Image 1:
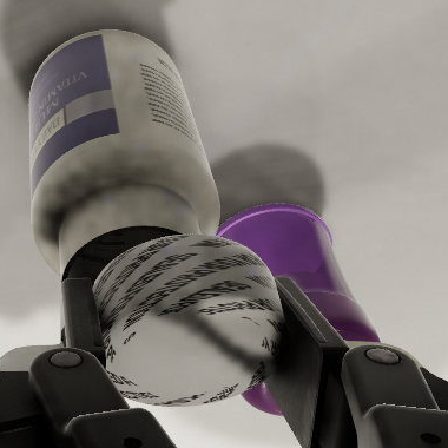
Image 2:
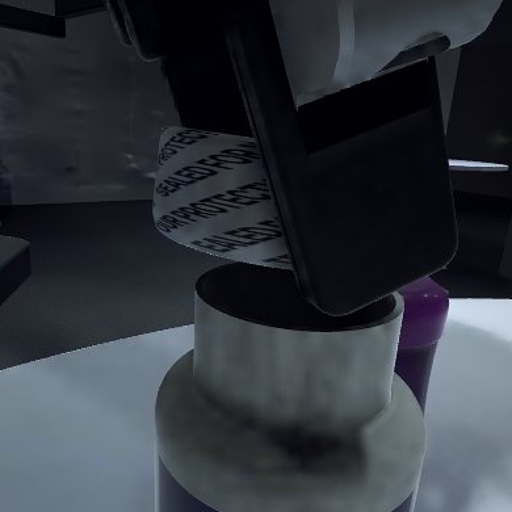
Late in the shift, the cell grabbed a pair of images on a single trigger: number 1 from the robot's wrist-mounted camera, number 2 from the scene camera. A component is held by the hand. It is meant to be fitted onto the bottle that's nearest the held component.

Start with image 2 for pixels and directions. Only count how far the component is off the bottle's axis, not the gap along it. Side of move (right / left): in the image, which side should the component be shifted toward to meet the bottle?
Right

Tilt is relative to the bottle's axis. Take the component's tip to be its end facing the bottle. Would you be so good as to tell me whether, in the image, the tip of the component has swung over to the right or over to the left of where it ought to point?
It has swung 6° over to the left.

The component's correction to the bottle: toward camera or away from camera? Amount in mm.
Toward camera, 6.6 mm.

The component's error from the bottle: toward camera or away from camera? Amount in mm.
Away from camera, 6.6 mm.

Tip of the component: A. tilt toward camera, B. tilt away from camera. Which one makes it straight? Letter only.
B

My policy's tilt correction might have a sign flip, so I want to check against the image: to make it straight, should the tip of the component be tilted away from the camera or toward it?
The tip should be tilted away from the camera.

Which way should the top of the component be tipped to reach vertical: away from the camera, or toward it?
toward
